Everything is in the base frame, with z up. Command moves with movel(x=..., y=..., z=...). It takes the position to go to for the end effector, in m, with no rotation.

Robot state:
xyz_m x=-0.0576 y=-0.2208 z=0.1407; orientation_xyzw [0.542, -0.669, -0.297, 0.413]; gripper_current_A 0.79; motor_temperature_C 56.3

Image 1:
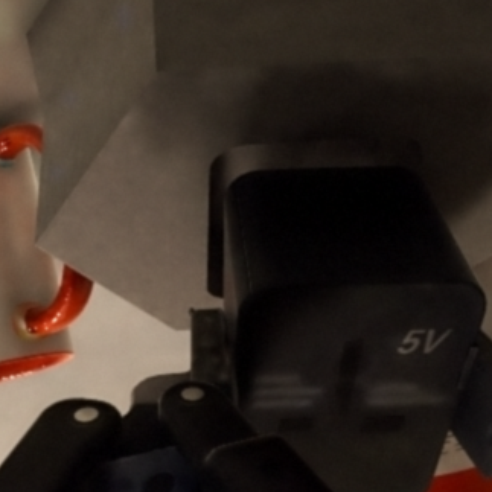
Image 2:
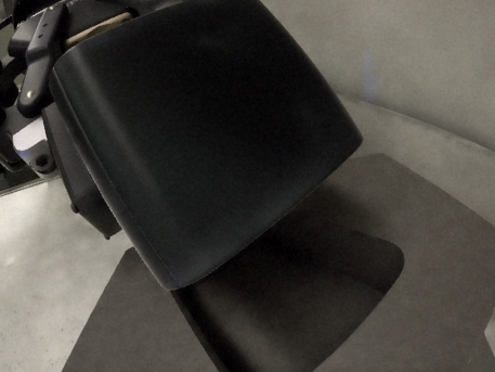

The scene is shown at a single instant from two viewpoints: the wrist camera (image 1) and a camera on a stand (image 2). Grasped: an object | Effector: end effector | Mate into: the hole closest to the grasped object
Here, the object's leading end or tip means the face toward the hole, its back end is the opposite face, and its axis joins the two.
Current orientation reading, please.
[0.542, -0.669, -0.297, 0.413]

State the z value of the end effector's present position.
0.1407 m

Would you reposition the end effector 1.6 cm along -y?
movel(x=-0.0576, y=-0.2368, z=0.1407)
